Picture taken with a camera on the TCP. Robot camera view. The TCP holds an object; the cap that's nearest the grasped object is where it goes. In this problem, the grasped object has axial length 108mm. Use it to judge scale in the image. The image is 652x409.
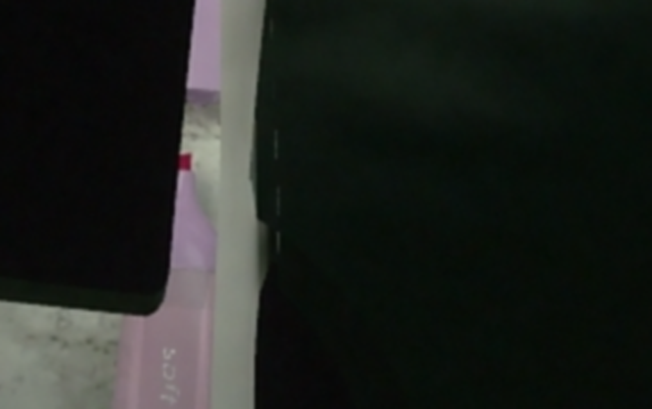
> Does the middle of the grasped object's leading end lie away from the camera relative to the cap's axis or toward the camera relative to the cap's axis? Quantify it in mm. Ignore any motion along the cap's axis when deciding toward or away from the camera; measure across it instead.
Can't tell exactly from this view: probably between 9.0 mm toward and 1.0 mm away. I'd look again from closer, or from another side.
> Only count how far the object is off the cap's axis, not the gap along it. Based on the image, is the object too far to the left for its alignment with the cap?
Yes
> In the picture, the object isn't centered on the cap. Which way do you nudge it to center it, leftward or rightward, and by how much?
Rightward, 4.2 mm
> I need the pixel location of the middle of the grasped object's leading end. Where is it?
(184, 152)
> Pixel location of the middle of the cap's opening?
(202, 96)
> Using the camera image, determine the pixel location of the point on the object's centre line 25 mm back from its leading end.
(178, 244)
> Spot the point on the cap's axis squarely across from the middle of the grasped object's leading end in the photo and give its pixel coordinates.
(199, 154)
